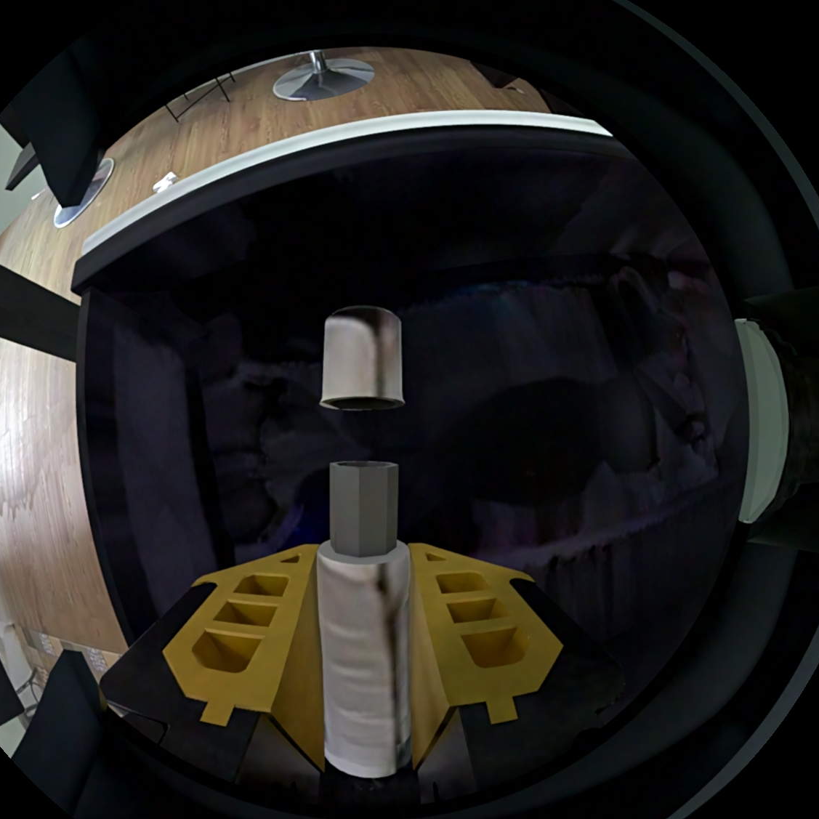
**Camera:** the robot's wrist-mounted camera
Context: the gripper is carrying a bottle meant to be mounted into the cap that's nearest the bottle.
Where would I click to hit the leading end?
(363, 463)

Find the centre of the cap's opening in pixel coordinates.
(362, 404)

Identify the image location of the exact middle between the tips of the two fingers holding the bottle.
(364, 554)

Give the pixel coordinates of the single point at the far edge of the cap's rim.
(362, 409)

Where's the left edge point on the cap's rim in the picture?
(328, 404)

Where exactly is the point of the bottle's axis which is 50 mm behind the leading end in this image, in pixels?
(364, 635)

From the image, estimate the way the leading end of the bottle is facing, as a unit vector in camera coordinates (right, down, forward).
[0.01, -1.00, 0.01]

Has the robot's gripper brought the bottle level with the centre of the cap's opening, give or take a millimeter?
no

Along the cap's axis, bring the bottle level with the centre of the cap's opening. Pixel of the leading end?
(363, 399)

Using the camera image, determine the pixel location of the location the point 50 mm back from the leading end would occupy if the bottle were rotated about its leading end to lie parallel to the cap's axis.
(366, 642)

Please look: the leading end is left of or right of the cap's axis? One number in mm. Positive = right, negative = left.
0.3

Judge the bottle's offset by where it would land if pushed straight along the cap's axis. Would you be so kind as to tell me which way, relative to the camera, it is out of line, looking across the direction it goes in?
Toward the camera

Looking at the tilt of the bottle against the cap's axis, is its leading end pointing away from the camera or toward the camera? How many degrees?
toward, 4 deg
